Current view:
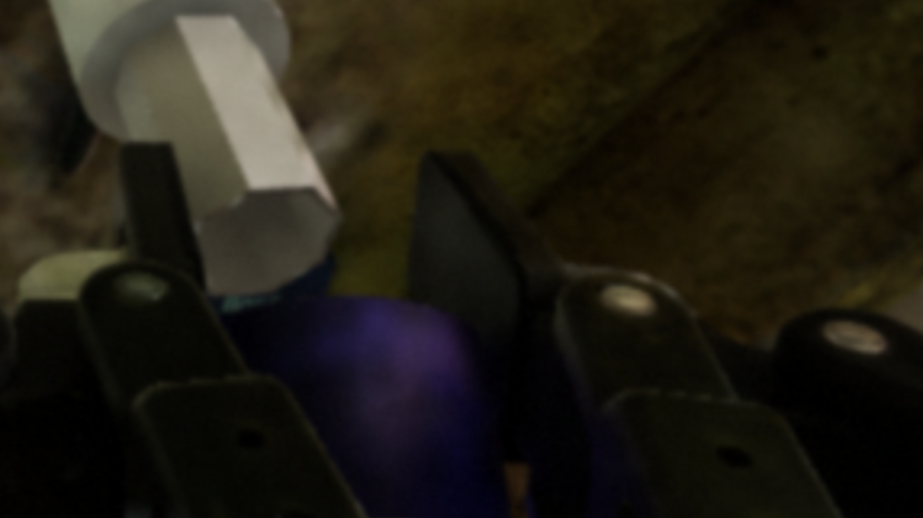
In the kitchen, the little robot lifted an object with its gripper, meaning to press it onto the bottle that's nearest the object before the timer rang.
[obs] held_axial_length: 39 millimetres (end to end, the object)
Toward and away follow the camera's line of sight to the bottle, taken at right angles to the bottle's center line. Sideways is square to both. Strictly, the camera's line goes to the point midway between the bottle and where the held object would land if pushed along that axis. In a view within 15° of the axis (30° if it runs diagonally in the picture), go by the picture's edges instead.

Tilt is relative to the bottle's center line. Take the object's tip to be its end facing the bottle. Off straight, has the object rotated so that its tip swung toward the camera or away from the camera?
Toward the camera
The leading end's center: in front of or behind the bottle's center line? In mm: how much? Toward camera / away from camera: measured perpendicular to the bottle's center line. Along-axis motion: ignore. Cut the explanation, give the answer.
12.4 mm in front
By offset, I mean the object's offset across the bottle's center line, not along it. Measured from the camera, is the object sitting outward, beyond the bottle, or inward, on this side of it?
Inward
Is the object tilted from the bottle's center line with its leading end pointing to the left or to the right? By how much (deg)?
17° right
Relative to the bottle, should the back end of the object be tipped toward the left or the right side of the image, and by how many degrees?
Toward the right side, 17 degrees
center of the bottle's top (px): [261, 243]
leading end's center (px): [324, 355]
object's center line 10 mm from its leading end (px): [333, 443]
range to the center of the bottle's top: 18.1 cm
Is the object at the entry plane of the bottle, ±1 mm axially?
no
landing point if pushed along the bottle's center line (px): [249, 186]
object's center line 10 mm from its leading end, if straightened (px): [357, 431]
